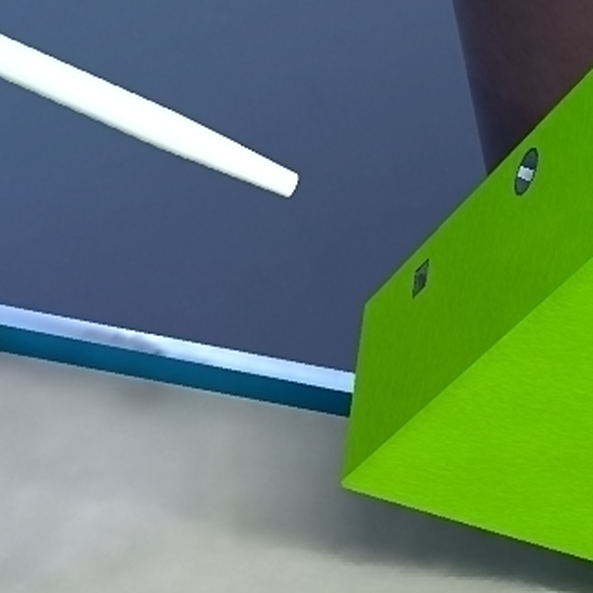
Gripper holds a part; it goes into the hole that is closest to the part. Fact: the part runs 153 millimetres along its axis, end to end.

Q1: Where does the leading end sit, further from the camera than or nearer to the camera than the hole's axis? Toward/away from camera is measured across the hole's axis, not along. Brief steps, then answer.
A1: Leading end at (294, 186), hole at (526, 171)
Gap along the axis ≈ 27.7 mm
Pushed straight in, it lands at (491, 251)
Its miss has a component of 7.5 px further from the camera
Scale that way ≈ 2.62 px/mm
Offset = 7.5 / 2.62 = 2.9 mm
So: Further
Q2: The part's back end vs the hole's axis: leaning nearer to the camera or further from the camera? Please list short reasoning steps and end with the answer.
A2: If it were straight, the part would be seen about 76° from end-on
It's seen about 72° from end-on
Its back end leans 76 - 72 = 4° nearer to the camera, so its leading end points further from the camera
So: Nearer
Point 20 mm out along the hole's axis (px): (384, 123)
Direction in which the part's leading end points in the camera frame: [0.87, 0.38, 0.30]
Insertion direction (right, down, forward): [0.92, 0.30, 0.24]
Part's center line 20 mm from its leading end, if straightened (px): (146, 138)
